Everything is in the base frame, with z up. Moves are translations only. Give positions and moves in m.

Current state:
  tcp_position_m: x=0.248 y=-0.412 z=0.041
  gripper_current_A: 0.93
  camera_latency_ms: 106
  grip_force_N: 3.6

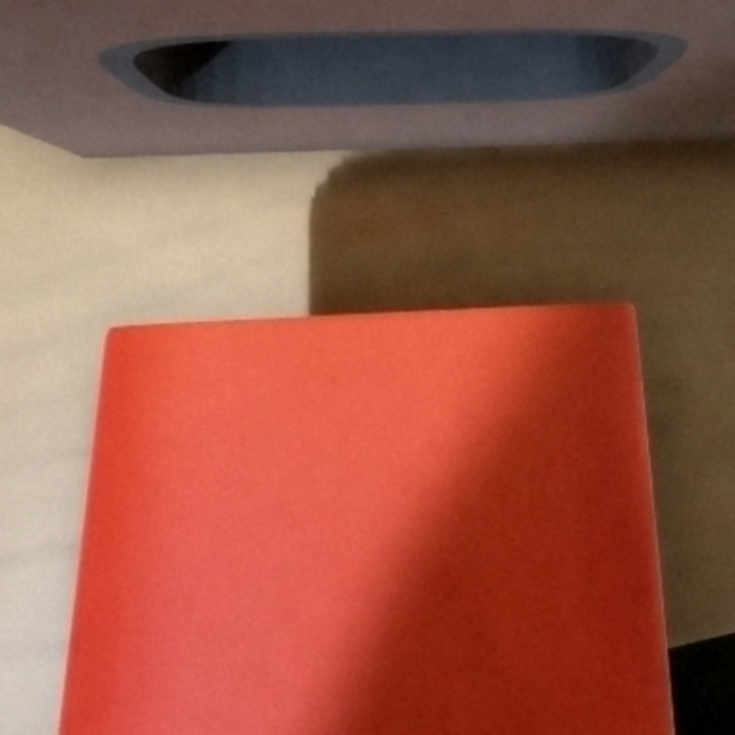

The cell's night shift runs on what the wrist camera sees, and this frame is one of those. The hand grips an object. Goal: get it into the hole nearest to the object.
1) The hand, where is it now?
x=0.248 y=-0.412 z=0.041
